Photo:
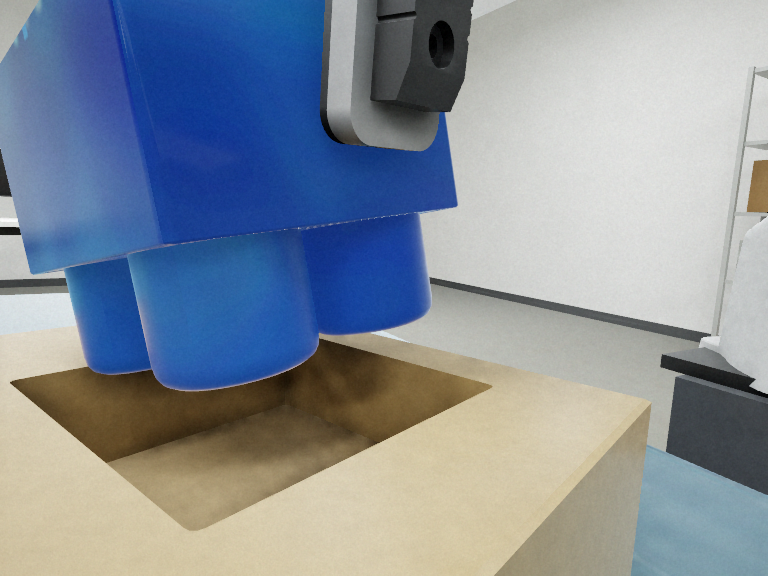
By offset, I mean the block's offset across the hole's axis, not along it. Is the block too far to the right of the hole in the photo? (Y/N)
Y
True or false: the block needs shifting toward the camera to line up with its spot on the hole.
True
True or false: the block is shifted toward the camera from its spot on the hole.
False
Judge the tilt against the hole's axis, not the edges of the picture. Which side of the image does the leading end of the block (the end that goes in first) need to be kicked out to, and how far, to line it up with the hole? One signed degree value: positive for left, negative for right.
11°
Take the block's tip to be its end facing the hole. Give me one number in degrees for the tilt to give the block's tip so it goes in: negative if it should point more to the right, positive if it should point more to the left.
+11°
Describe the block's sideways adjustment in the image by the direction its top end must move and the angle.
Right, 11°
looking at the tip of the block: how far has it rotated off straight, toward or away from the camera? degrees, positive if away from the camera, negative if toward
-4°
